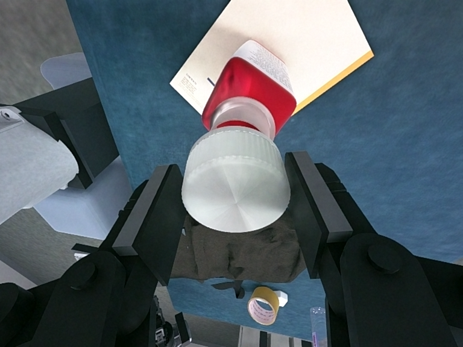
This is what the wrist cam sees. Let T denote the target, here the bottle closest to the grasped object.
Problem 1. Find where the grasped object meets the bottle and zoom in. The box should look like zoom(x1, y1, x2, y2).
zoom(140, 60, 310, 230)
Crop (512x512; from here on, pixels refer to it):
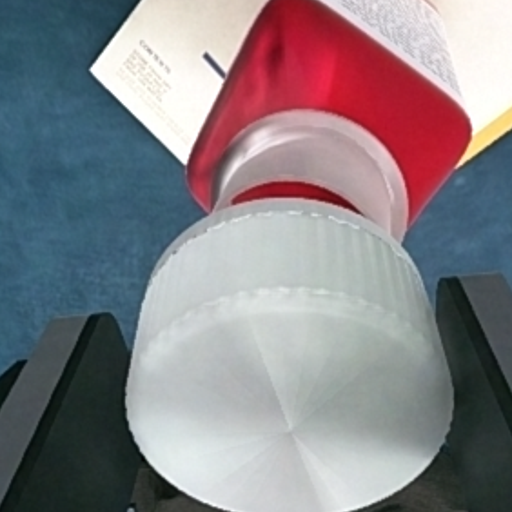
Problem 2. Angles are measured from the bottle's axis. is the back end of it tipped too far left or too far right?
right
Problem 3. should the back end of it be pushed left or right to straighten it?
left
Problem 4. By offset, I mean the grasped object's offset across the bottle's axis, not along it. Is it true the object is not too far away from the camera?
Yes
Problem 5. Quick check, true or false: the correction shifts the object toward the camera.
False
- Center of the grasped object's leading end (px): [286, 326]
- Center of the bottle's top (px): [293, 266]
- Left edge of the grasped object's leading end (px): [143, 304]
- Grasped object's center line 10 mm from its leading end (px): [287, 373]
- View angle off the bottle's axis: 33 degrees
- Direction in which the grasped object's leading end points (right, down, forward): [0.00, -0.64, 0.77]
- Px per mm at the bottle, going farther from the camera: 4.7
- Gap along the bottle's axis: 23 mm
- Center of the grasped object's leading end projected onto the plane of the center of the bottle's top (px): [305, 247]
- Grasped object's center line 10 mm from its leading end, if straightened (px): [274, 372]
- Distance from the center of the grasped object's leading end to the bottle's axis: 5 mm
